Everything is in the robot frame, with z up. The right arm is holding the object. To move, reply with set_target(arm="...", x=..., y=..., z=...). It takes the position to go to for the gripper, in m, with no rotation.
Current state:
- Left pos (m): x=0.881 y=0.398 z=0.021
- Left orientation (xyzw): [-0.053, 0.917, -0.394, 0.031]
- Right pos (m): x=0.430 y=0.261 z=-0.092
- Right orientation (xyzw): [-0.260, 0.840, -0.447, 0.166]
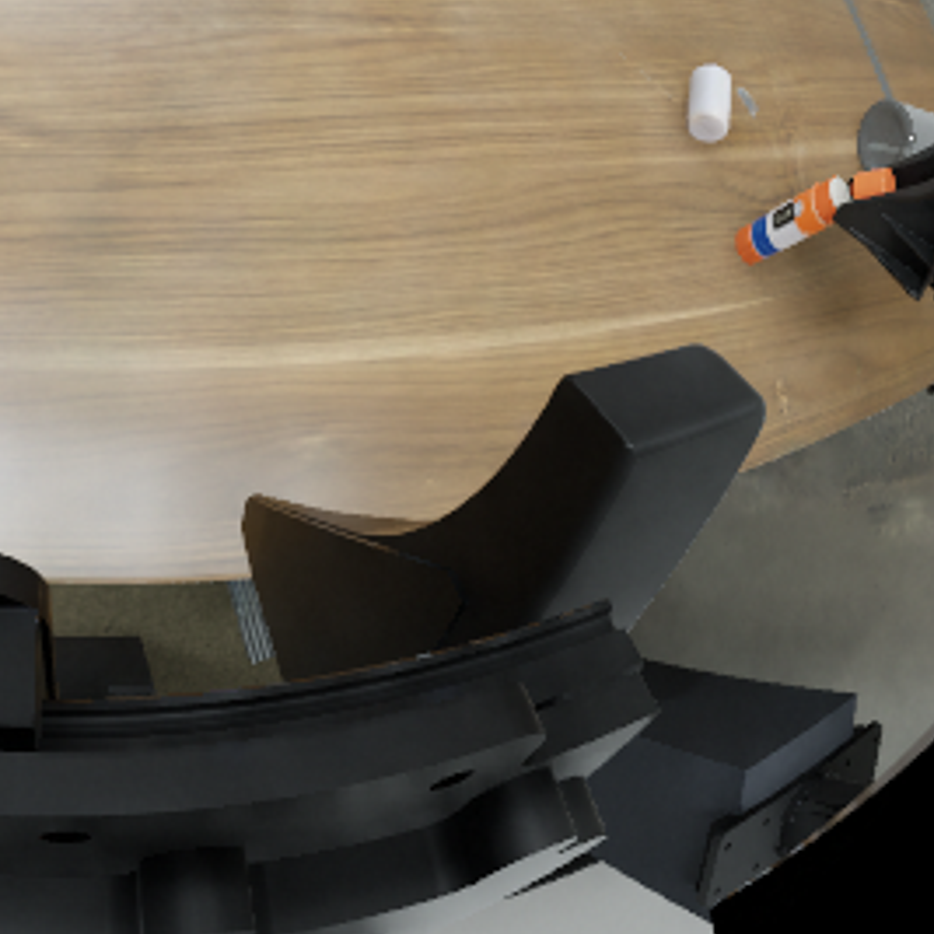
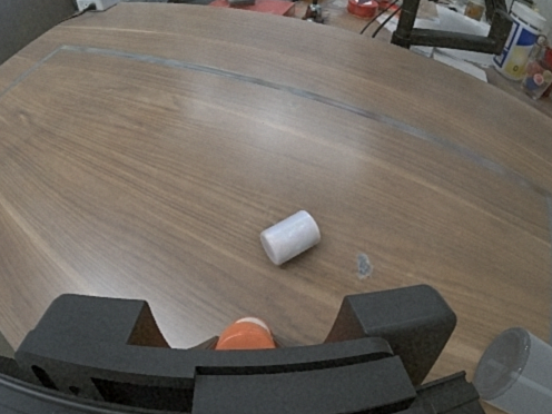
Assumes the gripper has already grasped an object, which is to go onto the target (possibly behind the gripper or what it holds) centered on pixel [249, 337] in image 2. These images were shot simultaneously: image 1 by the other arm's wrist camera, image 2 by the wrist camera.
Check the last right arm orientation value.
[-0.260, 0.840, -0.447, 0.166]
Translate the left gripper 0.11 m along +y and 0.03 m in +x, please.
set_target(arm="left", x=0.911, y=0.508, z=0.021)
